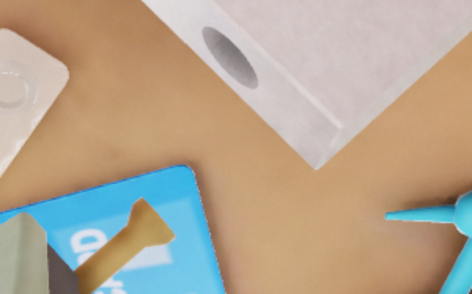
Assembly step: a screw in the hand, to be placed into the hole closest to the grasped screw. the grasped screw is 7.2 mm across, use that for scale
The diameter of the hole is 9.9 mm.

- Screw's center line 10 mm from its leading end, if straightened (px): [103, 266]
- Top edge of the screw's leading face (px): [141, 196]
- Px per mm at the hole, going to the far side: 2.5
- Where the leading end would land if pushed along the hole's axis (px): [257, 128]
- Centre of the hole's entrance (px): [229, 58]
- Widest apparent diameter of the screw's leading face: 54 px
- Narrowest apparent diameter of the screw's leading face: 4 px
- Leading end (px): [158, 217]
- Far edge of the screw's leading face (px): [156, 217]
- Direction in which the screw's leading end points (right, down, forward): [0.76, -0.65, -0.02]

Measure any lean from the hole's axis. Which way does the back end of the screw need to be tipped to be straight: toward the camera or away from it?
The back end needs to be tipped toward the camera.

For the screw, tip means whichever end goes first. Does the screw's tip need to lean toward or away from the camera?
It needs to lean away from the camera.

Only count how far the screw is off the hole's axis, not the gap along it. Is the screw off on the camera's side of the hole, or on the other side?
the other side

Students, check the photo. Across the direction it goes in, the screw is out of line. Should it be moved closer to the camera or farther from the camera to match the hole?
Closer

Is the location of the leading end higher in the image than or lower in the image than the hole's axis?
Lower

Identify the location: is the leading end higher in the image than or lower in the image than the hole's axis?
Lower
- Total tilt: 4°
